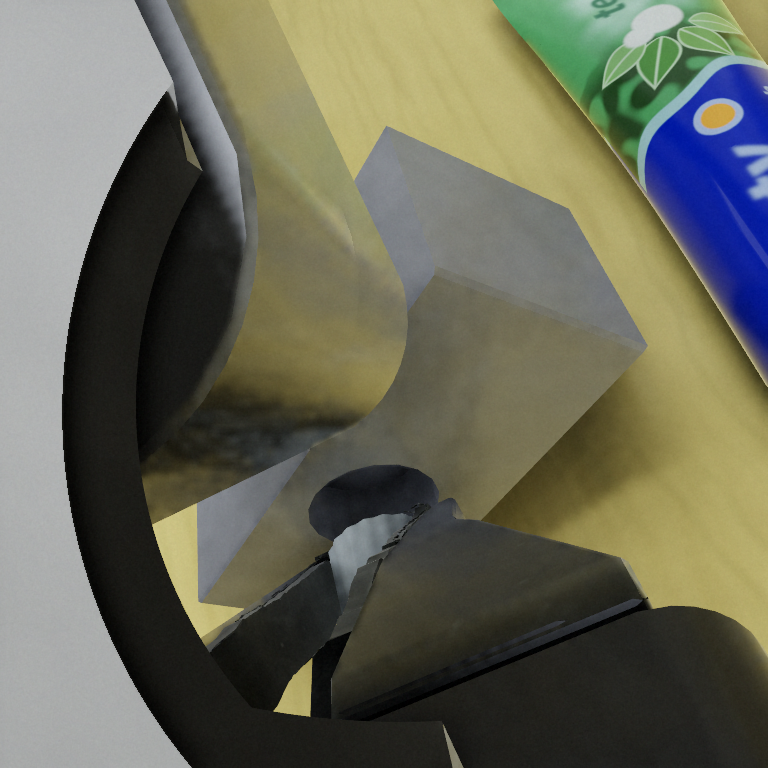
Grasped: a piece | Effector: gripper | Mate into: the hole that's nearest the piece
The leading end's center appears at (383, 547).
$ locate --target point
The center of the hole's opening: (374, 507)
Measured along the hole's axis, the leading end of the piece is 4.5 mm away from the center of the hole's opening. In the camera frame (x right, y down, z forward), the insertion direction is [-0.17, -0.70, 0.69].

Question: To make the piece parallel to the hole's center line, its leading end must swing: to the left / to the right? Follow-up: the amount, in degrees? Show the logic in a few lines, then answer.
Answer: Leading end at (383, 547)
10 mm back along its center line: (394, 601)
If it were straight, that would be at (394, 603)
The difference has a component of 0.7 px to the right
At about 6.76 px/mm, that's 0.7 / 6.76 = 0.1 mm
Its tail end leans asin(0.1 / 10) = 1° that way, so its leading end points to the left
=> Right, 1°

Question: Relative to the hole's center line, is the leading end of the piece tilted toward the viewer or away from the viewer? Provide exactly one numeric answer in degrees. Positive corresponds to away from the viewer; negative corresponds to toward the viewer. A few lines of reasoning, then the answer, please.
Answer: If it were straight, the piece would be seen about 57° from end-on
It's seen about 54° from end-on
Its tail end leans 57 - 54 = 3° toward the viewer, so its leading end points away from the viewer
=> 3

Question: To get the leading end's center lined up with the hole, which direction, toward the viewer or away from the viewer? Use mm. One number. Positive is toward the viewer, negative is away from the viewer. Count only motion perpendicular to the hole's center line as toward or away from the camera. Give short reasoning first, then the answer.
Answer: Leading end at (383, 547), hole at (374, 507)
Gap along the axis ≈ 4.5 mm
Pushed straight in, it lands at (378, 523)
Its miss has a component of 17.0 px away from the viewer
Scale that way ≈ 3.67 px/mm
Offset = 17.0 / 3.67 = 4.6 mm
=> 4.6

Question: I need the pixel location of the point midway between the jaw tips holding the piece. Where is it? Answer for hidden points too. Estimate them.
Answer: (394, 563)

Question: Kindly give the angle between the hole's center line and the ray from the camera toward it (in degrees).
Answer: 54°

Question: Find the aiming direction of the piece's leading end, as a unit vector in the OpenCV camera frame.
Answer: [-0.17, -0.66, 0.73]
